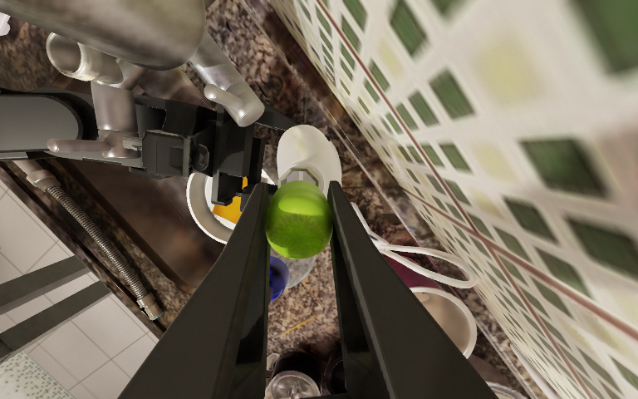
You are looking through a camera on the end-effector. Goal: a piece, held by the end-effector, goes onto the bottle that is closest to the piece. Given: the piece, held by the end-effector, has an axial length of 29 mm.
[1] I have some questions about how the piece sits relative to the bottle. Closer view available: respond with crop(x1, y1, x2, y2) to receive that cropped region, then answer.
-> crop(220, 150, 350, 280)
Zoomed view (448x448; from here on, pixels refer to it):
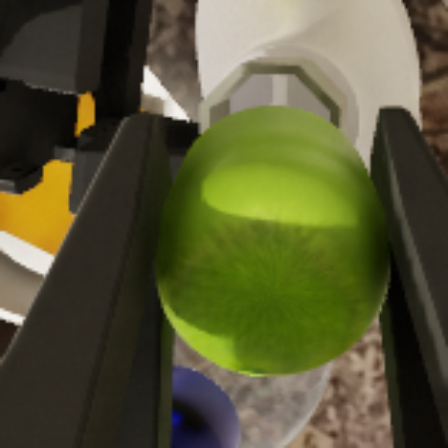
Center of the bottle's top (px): (269, 134)
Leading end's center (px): (273, 199)
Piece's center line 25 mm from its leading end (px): (274, 278)
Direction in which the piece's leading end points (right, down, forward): [-0.09, -0.29, 0.95]

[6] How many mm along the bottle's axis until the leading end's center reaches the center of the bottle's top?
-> Unclear when looking along the axis: about 1 to 13 mm. A look from the side would settle it.
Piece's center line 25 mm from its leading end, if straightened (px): (229, 261)
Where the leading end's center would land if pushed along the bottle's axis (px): (280, 190)

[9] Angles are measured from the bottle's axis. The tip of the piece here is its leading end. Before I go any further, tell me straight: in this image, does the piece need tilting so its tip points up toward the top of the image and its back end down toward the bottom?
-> No

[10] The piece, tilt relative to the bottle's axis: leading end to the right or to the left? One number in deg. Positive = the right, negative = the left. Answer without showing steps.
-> -11

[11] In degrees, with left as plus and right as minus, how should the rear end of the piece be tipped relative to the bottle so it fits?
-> +11°

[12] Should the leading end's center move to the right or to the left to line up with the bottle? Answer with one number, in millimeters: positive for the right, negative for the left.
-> -1

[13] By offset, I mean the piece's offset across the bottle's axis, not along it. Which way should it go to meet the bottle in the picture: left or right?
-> Left

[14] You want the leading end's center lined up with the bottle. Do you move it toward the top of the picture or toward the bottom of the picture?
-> Up

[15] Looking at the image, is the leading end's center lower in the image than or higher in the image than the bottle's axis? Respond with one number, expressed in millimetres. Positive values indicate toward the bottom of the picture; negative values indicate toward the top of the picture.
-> +8
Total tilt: 11 degrees
